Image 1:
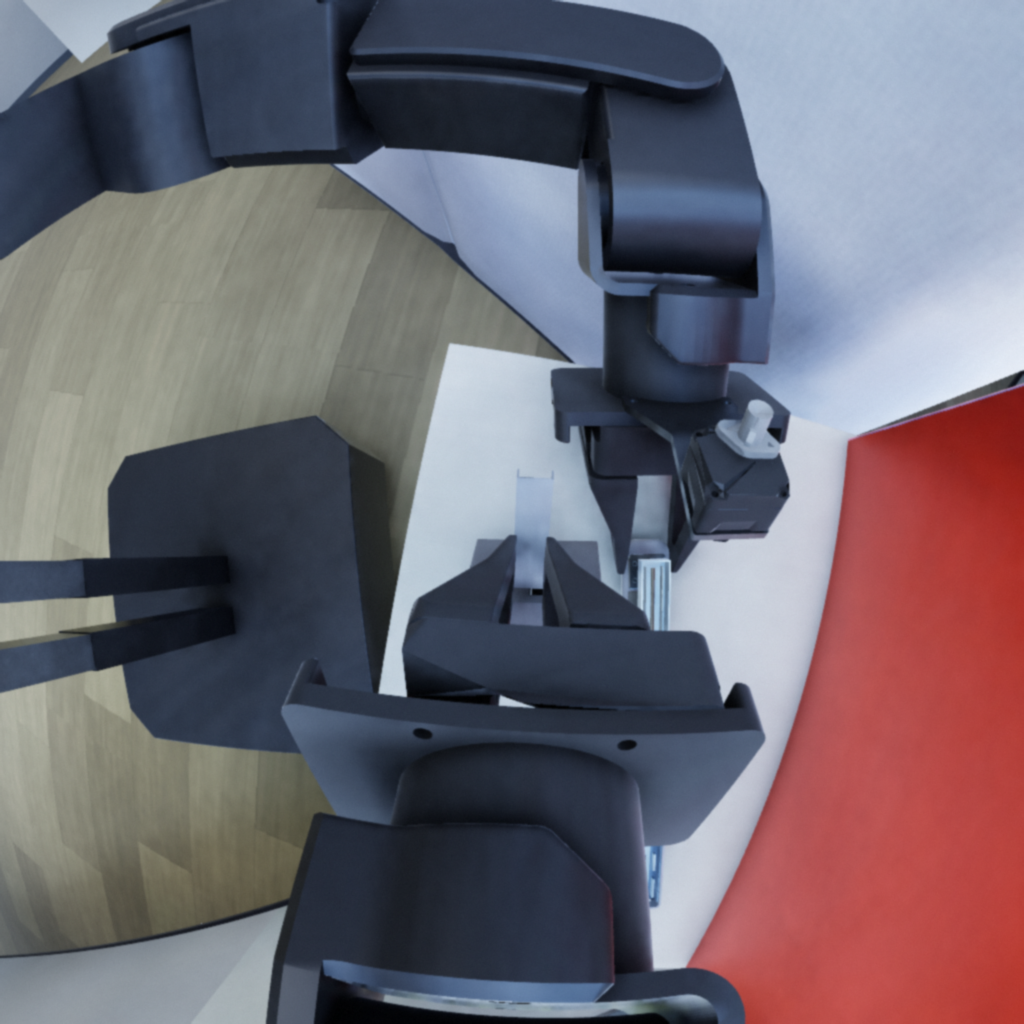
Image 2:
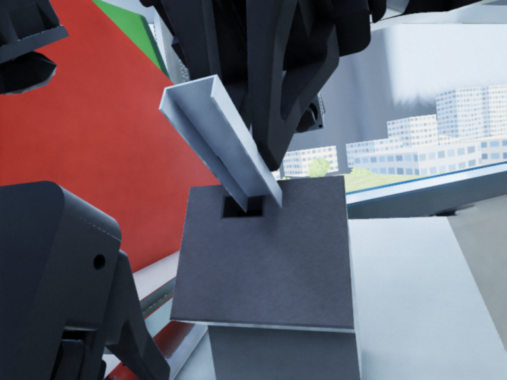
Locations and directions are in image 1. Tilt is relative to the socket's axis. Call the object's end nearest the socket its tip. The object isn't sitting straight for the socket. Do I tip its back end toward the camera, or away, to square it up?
Away
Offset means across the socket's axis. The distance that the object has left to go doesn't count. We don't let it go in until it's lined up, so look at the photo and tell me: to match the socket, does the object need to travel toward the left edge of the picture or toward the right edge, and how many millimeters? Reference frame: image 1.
Toward the right edge, 8.3 mm
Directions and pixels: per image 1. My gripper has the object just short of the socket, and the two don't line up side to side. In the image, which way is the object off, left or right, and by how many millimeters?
Left, 8.3 mm
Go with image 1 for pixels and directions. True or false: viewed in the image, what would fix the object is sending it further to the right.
True
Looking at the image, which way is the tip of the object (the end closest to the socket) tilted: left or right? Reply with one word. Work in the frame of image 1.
left
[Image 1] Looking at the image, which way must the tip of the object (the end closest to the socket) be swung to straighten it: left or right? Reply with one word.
right
